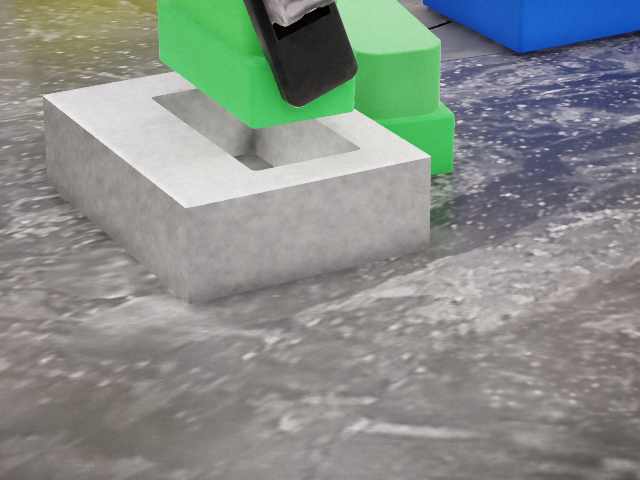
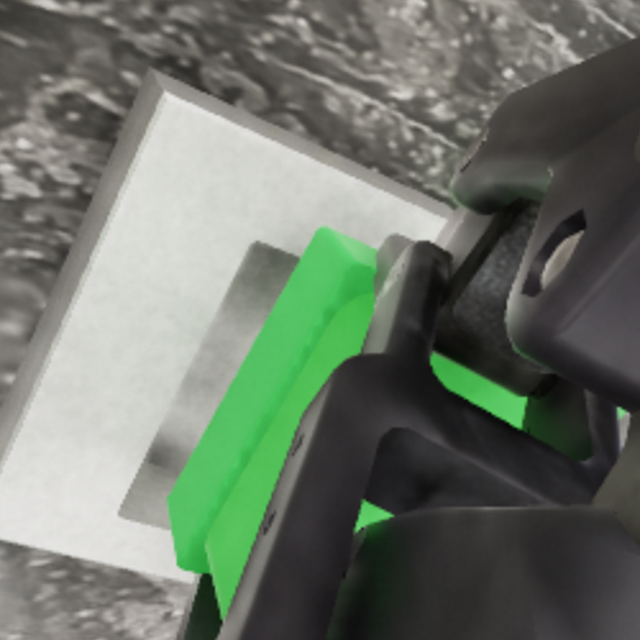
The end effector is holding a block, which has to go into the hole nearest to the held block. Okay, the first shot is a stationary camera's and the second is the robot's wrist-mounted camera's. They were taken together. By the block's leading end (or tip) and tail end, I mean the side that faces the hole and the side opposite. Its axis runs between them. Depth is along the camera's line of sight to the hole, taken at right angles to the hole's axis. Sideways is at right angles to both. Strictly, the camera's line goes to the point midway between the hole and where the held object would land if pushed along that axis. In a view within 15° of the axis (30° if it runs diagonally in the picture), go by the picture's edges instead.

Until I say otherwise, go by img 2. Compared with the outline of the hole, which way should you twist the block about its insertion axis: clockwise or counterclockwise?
Twist it counterclockwise.
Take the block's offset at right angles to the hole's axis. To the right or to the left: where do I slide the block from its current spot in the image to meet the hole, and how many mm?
To the left, 10.5 mm
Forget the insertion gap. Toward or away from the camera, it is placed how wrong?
Too much toward the camera
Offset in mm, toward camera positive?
2.3 mm
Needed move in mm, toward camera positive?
-2.3 mm
